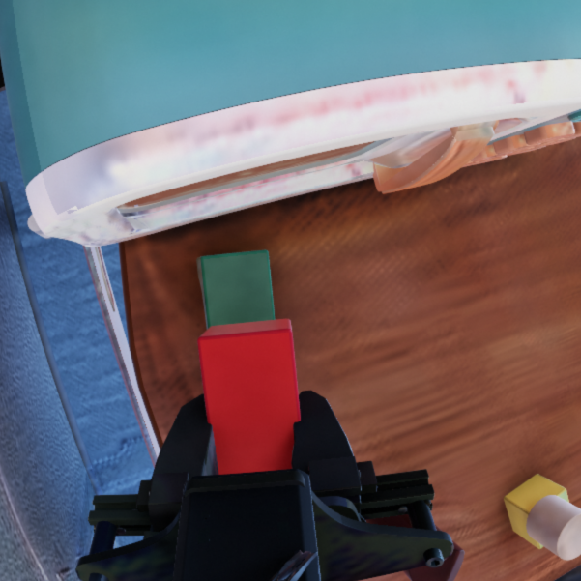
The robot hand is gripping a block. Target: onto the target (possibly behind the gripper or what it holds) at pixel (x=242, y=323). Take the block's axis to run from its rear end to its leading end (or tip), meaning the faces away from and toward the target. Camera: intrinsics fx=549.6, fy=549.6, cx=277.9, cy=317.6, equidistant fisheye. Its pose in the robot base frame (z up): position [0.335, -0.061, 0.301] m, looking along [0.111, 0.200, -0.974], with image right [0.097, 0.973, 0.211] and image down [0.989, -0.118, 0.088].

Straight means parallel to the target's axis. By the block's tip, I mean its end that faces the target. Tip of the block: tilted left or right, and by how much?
Right by 12.3°

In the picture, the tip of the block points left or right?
right

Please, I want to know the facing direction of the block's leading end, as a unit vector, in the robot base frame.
[0.00, 0.21, -0.98]

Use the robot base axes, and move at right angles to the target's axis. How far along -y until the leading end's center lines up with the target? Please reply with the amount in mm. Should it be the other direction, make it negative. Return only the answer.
-3

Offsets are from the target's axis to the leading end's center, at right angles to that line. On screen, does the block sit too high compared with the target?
No

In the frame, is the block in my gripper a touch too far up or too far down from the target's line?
down

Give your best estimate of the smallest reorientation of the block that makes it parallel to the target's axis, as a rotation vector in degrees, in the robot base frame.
[-12, 0, 0]

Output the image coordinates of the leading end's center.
x=257, y=402

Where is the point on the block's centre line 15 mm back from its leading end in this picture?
x=256, y=413

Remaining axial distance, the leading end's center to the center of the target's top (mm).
Unclear from nearly end-on: probably 33 to 57 mm. A side view would help.

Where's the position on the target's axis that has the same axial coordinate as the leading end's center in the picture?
x=257, y=333

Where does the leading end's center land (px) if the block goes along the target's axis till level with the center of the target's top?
x=242, y=381
